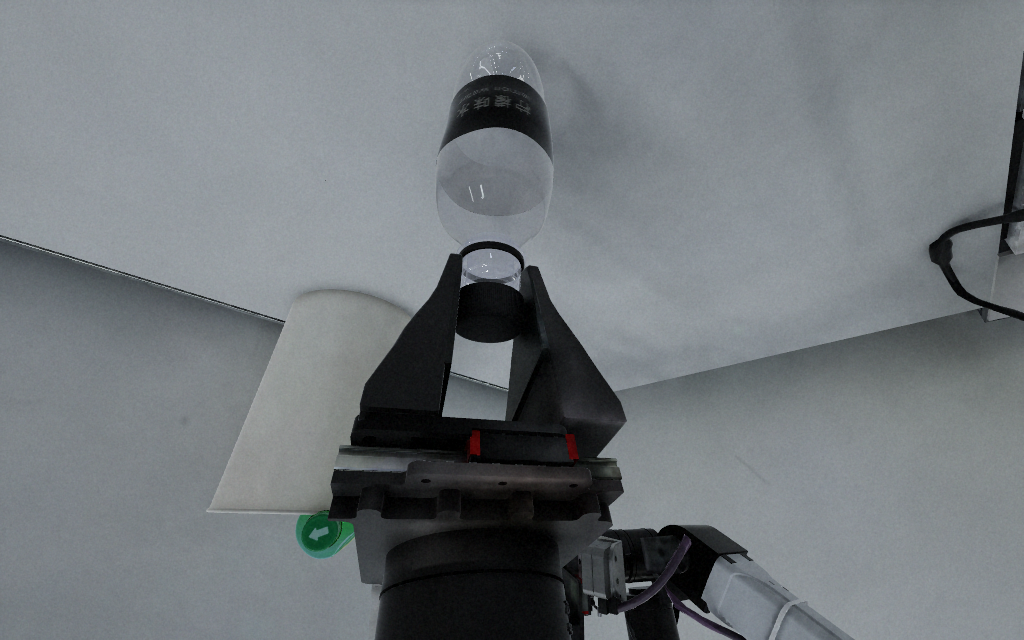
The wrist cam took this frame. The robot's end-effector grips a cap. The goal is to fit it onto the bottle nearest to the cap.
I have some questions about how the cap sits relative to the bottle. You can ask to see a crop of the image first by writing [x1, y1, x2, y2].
[430, 240, 550, 360]
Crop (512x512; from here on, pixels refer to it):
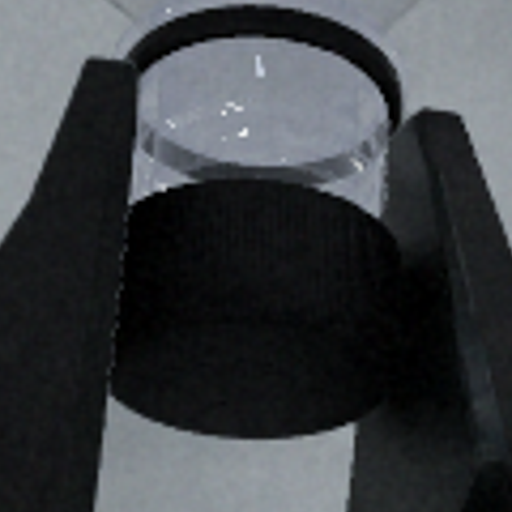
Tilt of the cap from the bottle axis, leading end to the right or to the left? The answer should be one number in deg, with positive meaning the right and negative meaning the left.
0
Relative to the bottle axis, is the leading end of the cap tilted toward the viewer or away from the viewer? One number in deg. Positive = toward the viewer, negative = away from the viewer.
0
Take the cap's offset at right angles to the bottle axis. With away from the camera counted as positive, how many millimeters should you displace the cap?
1.9 mm
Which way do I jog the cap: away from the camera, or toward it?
away
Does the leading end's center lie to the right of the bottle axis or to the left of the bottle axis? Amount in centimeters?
0.00 cm
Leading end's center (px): [252, 257]
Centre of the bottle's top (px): [253, 221]
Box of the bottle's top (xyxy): [132, 154, 372, 279]
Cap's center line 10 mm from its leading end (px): [247, 346]
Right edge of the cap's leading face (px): [400, 265]
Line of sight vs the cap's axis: 60°
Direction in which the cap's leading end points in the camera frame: [0.02, -0.89, 0.46]
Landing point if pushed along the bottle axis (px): [254, 211]
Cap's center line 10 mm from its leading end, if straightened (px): [247, 346]
